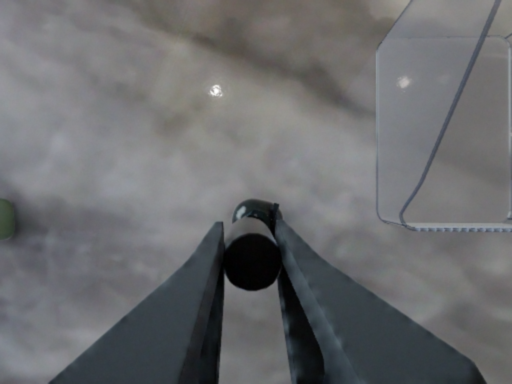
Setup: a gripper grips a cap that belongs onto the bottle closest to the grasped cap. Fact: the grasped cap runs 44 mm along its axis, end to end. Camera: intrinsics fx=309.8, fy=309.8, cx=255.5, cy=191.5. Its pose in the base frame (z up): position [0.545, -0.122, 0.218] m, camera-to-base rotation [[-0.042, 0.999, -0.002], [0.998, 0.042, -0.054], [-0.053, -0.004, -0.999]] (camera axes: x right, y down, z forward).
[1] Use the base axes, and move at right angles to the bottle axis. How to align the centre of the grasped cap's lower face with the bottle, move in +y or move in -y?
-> +y

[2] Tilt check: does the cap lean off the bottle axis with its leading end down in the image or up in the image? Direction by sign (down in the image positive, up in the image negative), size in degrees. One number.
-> -1

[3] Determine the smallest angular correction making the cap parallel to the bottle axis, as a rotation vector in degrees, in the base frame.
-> [6, 0, 0]

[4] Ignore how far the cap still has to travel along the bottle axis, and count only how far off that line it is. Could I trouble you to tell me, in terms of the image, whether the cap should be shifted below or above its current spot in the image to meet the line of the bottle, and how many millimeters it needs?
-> Above, 3.0 mm

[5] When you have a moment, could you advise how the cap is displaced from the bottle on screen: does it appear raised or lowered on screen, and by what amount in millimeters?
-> Lowered, 3.0 mm

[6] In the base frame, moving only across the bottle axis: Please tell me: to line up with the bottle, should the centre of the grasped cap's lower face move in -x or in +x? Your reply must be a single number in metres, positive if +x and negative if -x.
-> -0.0030

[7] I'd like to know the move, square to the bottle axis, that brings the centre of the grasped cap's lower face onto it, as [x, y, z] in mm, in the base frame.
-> [-3.0, 1.3, 0.0]

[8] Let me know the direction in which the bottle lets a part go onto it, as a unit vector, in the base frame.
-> [0.00, 0.00, -1.00]

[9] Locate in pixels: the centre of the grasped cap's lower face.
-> [248, 239]

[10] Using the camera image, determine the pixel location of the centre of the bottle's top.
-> [252, 232]

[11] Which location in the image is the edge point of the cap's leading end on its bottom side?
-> [248, 262]

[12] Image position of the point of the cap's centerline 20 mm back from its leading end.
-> [250, 248]

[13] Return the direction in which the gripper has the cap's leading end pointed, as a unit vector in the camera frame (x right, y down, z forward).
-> [-0.05, -0.01, 1.00]

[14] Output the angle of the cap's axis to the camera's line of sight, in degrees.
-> 9

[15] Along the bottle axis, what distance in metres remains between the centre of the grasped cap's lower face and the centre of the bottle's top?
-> Can't tell exactly when looking along the axis: probably 0.0000 to 0.0070 m. A side view would help.

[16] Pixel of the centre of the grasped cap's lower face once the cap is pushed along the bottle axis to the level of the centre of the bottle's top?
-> [249, 238]
